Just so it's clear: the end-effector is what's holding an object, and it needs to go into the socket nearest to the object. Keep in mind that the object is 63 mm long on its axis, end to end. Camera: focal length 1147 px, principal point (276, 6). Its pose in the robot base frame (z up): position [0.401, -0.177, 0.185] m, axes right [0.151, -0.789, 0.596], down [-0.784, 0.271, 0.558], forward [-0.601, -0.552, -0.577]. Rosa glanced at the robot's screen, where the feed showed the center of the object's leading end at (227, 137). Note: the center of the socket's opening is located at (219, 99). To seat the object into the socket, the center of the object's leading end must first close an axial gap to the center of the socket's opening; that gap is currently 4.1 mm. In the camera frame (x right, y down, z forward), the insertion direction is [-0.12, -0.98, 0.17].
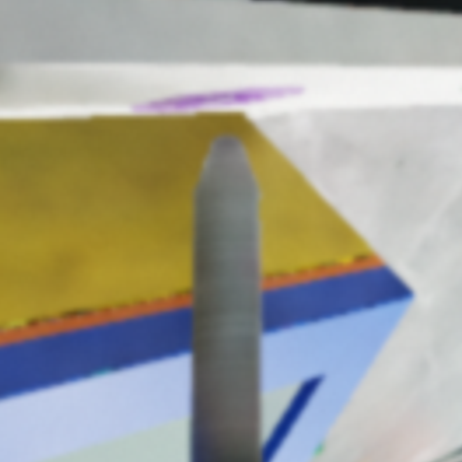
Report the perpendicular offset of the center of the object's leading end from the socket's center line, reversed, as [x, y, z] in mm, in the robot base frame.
[-4.2, -2.3, -2.9]
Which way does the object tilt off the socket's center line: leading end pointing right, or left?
Right
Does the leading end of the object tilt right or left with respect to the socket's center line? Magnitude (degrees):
6.6° right
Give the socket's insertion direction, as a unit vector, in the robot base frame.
[0.65, -0.26, -0.72]
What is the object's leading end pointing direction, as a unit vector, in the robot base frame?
[0.52, -0.44, -0.73]
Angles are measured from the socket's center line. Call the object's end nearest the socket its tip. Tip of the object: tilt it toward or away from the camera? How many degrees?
Toward, 10.9°
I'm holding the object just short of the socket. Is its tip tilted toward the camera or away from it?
Away from the camera.
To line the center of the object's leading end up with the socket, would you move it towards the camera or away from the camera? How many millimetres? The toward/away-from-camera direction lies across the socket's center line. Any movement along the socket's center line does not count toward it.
Unclear from this view: probably between 4.0 mm towards and 11.0 mm away. A closer look or another angle would help.
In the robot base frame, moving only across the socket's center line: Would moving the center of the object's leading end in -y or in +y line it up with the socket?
-y
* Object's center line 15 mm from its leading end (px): (226, 305)
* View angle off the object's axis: 75.6°
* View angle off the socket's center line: 84.5°
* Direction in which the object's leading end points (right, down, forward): [-0.01, -0.93, 0.36]
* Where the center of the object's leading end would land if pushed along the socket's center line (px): (222, 93)
